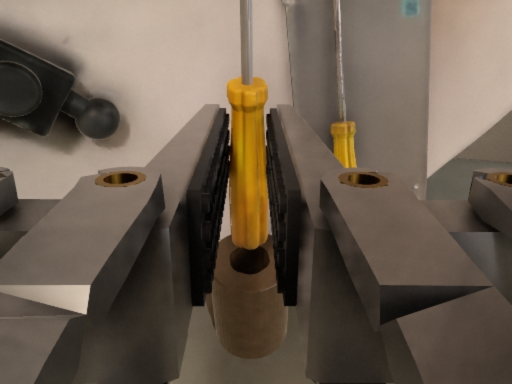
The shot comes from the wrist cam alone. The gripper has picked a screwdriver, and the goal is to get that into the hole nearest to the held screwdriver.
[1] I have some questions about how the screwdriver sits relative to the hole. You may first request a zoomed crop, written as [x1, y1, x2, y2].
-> [90, 110, 330, 350]
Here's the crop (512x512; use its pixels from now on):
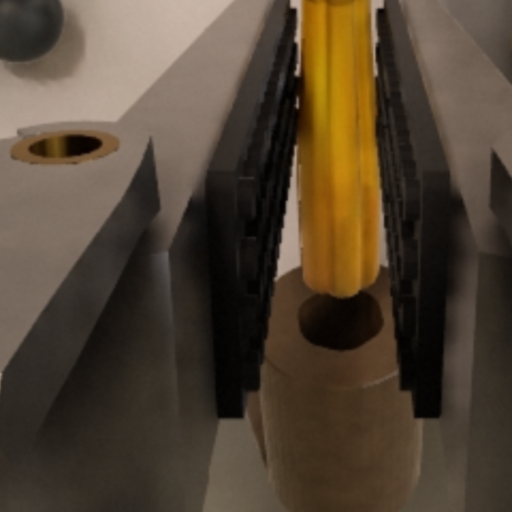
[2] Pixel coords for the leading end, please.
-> (339, 277)
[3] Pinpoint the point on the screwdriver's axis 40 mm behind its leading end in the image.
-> (336, 66)
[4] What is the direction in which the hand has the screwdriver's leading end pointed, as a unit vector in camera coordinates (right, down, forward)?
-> [0.00, 0.79, 0.62]
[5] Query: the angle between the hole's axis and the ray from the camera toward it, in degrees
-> 43°
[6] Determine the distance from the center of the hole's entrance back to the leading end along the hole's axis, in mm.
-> 13 mm
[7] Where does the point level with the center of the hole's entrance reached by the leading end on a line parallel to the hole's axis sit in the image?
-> (341, 332)
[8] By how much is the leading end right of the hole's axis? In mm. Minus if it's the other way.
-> 0
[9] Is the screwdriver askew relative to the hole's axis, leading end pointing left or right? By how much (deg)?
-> 0°
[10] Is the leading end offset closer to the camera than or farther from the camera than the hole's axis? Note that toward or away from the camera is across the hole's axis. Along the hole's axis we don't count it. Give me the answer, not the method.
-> closer
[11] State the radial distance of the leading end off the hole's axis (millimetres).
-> 4 mm
